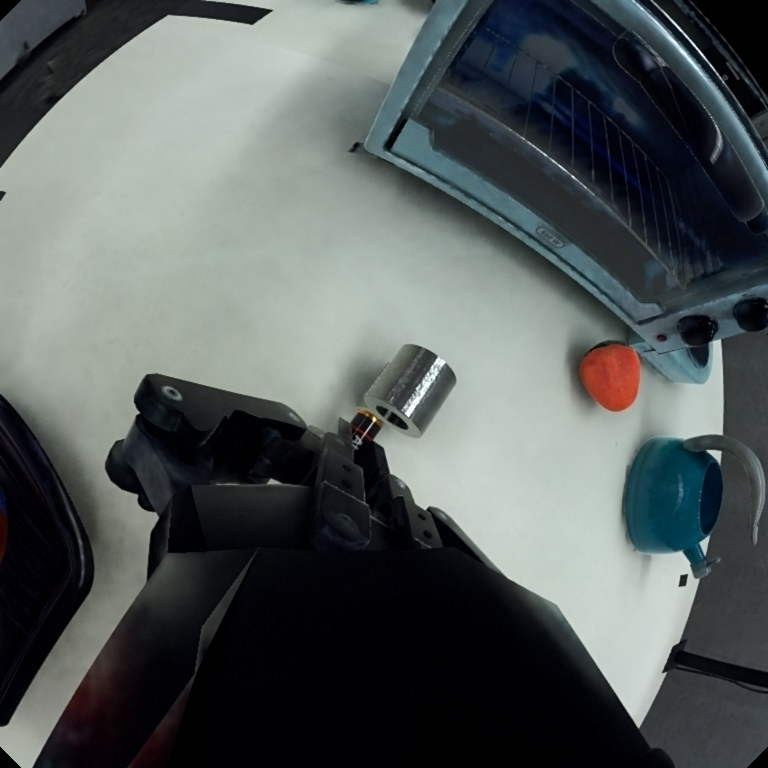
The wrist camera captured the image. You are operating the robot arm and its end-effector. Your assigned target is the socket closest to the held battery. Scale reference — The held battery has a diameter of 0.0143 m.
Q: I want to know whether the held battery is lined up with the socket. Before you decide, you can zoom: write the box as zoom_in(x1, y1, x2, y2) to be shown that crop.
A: zoom_in(330, 350, 430, 450)
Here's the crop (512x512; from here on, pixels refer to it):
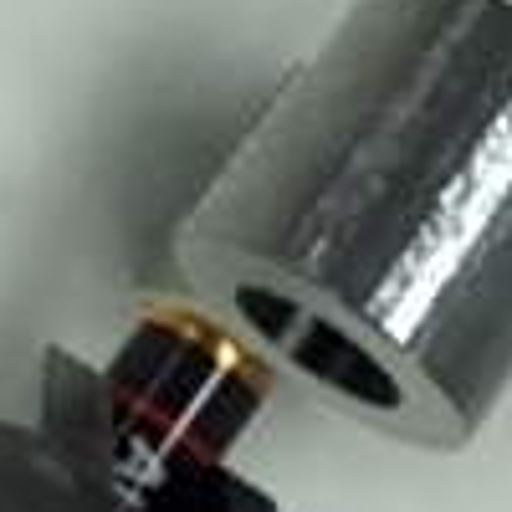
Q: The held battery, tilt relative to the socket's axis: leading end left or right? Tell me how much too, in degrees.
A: 1° left
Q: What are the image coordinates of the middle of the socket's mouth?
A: [317, 348]
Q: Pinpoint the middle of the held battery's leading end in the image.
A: [213, 343]
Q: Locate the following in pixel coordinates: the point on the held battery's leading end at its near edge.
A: [222, 327]
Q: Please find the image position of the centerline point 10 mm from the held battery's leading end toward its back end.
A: [152, 429]
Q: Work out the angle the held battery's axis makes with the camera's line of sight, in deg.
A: 77
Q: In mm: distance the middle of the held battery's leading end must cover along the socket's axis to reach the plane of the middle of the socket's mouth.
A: 7 mm
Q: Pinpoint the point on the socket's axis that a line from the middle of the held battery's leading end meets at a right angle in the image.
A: [278, 403]
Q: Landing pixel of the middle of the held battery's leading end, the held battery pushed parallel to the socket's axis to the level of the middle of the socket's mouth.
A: [253, 288]
